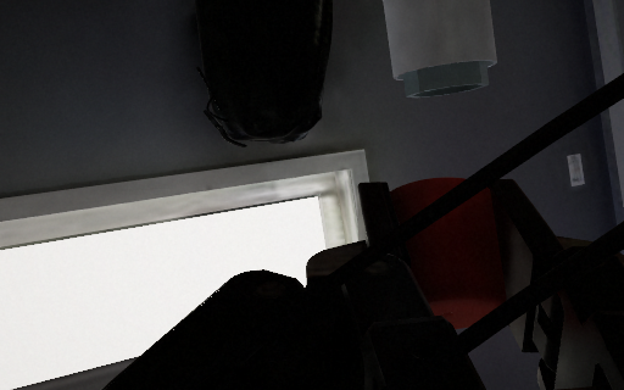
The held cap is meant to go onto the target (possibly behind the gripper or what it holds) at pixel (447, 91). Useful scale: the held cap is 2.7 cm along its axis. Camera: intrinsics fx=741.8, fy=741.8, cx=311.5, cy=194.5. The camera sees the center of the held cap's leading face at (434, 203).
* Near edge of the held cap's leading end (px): (430, 177)
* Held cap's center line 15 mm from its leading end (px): (442, 264)
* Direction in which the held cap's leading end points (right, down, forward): [-0.04, -0.89, 0.45]
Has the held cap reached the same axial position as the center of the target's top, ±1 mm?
No
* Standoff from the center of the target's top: 25.1 mm
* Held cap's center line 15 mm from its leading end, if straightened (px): (442, 268)
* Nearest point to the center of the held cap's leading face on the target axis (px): (461, 200)
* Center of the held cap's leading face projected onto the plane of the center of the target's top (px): (420, 94)
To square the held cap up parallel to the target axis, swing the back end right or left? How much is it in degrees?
0 degrees
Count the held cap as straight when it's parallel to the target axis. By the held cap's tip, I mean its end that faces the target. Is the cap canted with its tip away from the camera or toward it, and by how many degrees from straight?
Tip away from the camera, 28°
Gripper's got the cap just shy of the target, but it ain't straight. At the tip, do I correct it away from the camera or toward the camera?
Toward
